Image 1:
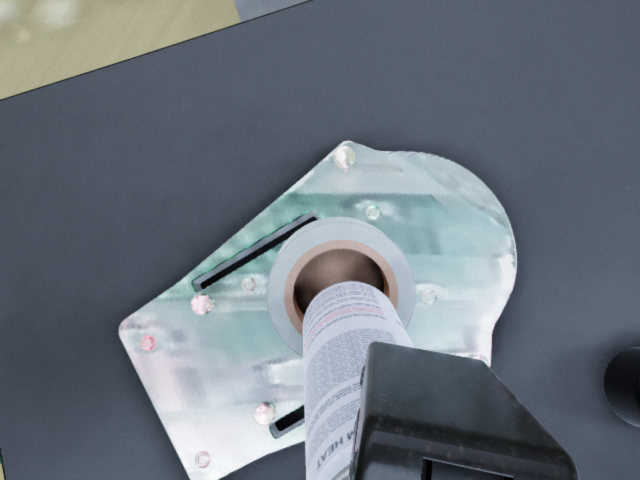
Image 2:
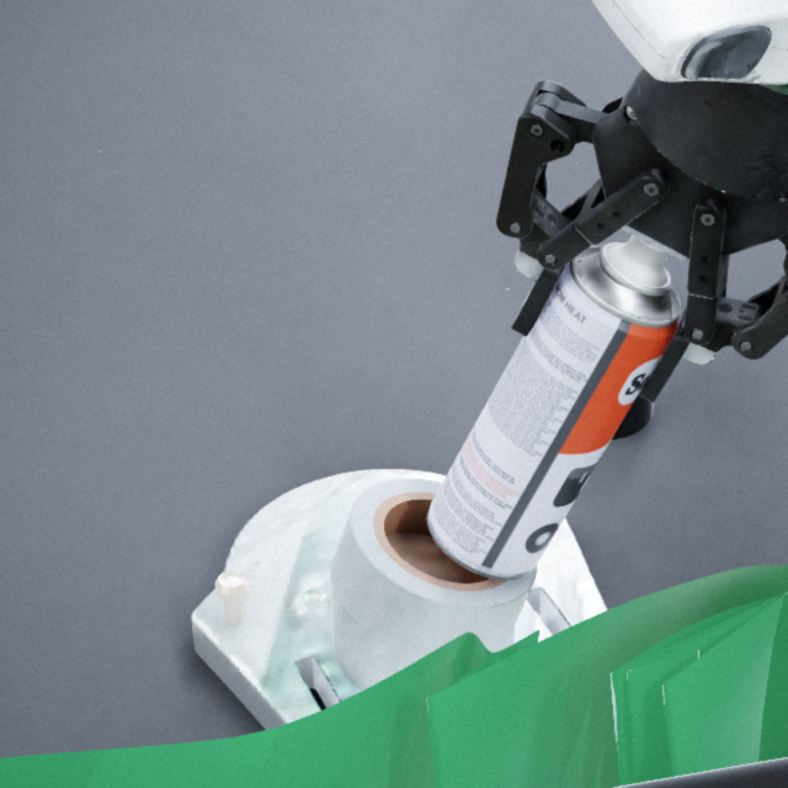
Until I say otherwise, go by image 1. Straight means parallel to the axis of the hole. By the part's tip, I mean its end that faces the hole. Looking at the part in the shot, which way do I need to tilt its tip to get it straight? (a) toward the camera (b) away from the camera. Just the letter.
b
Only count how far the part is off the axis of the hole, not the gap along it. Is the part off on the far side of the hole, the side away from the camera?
Yes
